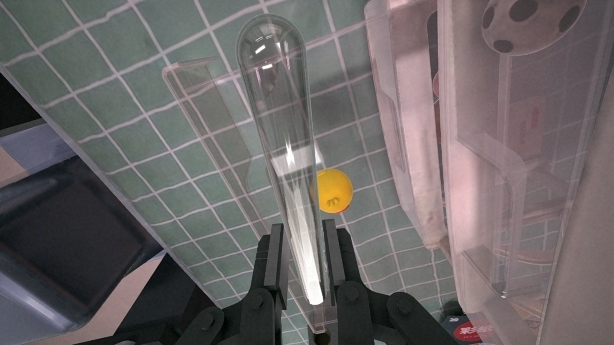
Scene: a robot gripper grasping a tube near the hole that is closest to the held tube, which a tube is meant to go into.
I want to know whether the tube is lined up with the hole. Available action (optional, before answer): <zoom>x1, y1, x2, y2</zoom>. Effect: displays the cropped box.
<zoom>260, 215, 390, 345</zoom>
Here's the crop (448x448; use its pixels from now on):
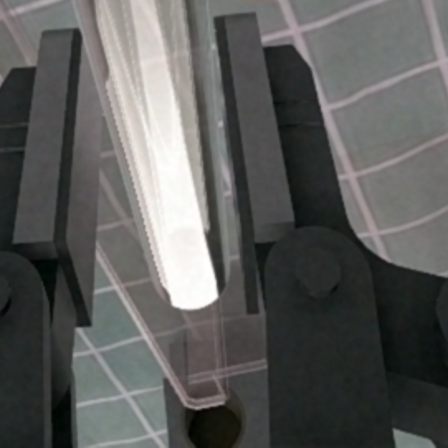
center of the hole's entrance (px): (213, 419)
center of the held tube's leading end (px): (190, 266)
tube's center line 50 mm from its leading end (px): (174, 179)
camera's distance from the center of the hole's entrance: 39.8 cm
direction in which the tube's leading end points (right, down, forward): [0.09, 0.70, 0.71]
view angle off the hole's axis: 13°
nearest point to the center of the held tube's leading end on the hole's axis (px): (181, 218)

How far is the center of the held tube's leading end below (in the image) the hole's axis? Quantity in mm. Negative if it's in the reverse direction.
+11.5

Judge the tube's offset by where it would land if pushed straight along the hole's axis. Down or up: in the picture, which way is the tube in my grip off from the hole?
down

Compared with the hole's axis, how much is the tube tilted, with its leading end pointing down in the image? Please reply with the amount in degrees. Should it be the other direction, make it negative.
-3

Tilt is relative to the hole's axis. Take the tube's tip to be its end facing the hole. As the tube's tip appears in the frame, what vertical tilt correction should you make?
Tip tilted down
